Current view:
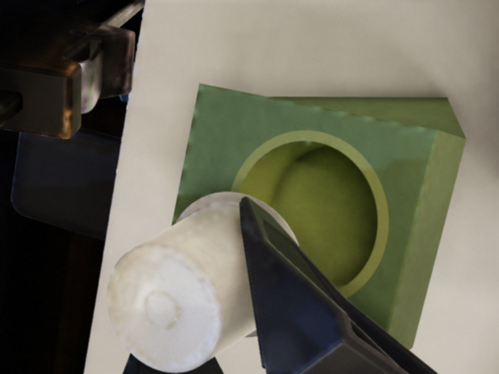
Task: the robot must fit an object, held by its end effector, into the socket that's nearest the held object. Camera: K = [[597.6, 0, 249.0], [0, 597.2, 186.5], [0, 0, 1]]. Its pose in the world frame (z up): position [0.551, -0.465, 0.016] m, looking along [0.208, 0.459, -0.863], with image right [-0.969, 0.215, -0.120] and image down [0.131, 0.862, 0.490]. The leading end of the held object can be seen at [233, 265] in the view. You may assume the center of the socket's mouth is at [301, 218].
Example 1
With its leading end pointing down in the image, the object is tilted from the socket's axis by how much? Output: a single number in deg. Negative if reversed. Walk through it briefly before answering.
Leading end at [233, 265]
30 mm back along its center line: [188, 292]
If it were straight, that would be at [178, 277]
The difference has a component of 17.1 px down in the image
At about 3.43 px/mm, that's 17.1 / 3.43 = 5.0 mm
Its rear end leans asin(5.0 / 30) = 10° that way, so its leading end points up in the image
Answer: -10

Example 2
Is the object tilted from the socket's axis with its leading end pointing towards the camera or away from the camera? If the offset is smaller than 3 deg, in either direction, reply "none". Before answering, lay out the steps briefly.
Leading end at [233, 265]
30 mm back along its center line: [188, 292]
If it were straight, that would be at [178, 277]
The difference has a component of 6.4 px towards the camera
At about 2.69 px/mm, that's 6.4 / 2.69 = 2.4 mm
Its rear end leans asin(2.4 / 30) = 5° that way, so its leading end points away from the camera
Answer: away

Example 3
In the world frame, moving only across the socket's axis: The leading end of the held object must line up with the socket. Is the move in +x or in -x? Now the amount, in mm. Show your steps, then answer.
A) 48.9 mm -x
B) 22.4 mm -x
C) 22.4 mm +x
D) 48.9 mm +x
Move down in the image ≈ -11.5 mm, along [-0.05, 0.84, 0.54]
Move away from the camera ≈ -24.4 mm, along [0.94, 0.22, -0.24]
x: -11.5 × -0.05 + -24.4 × 0.94 = -22.4 mm
Answer: B

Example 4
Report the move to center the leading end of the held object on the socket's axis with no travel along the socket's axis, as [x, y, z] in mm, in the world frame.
[-22.4, -14.9, -0.3]

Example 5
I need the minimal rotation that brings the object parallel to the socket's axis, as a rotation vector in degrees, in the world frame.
[9, 6, 0]

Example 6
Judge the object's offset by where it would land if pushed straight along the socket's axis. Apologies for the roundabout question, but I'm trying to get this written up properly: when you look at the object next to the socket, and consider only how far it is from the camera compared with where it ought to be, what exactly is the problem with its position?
It's too far from the camera

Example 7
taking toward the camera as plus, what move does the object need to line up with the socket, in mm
+24.4 mm

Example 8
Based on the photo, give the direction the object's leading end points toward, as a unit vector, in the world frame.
[-0.23, 0.37, -0.90]

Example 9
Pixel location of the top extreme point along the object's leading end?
[215, 192]

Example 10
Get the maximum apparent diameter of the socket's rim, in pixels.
156 px

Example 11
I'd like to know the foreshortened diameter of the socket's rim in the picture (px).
140 px

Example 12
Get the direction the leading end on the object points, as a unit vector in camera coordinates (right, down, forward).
[0.41, -0.15, 0.90]

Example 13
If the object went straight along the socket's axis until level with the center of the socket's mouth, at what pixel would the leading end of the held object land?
[245, 262]
